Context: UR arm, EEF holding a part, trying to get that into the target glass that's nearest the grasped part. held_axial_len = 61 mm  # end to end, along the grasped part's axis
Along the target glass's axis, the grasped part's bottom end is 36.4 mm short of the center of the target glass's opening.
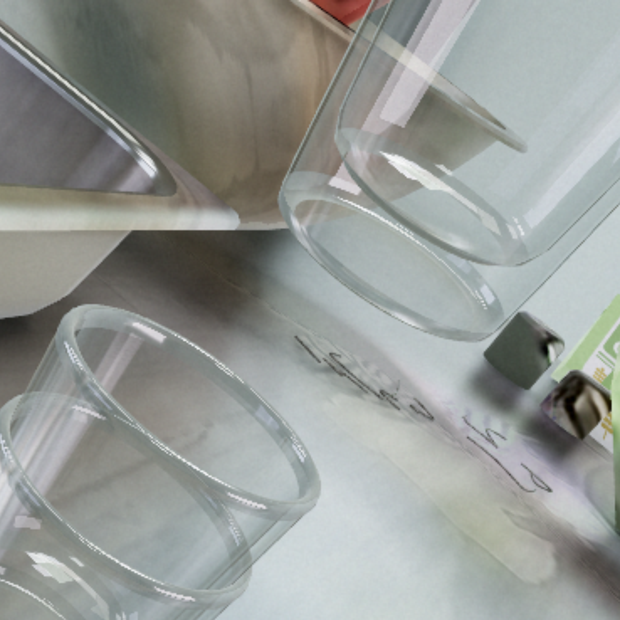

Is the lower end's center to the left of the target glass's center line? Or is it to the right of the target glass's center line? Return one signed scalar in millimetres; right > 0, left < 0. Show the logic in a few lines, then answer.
Lower end at [384, 264], target glass at [197, 400]
Gap along the axis ≈ 36.4 mm
Pushed straight in, it lands at [249, 437]
Its miss has a component of 63.4 px right
Scale that way ≈ 6.01 px/mm
Offset = 63.4 / 6.01 = 10.5 mm
Answer: +10.5
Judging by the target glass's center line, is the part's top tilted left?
yes
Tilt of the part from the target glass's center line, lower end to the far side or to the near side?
far side
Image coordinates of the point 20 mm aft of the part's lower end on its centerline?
[457, 157]
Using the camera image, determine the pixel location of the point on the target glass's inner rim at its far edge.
[226, 368]
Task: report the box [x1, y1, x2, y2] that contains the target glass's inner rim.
[76, 309, 312, 499]
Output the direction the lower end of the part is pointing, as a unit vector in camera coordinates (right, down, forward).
[-0.47, 0.74, 0.48]
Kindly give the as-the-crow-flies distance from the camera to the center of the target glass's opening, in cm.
19.8 cm
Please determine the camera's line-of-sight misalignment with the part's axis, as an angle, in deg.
71 degrees
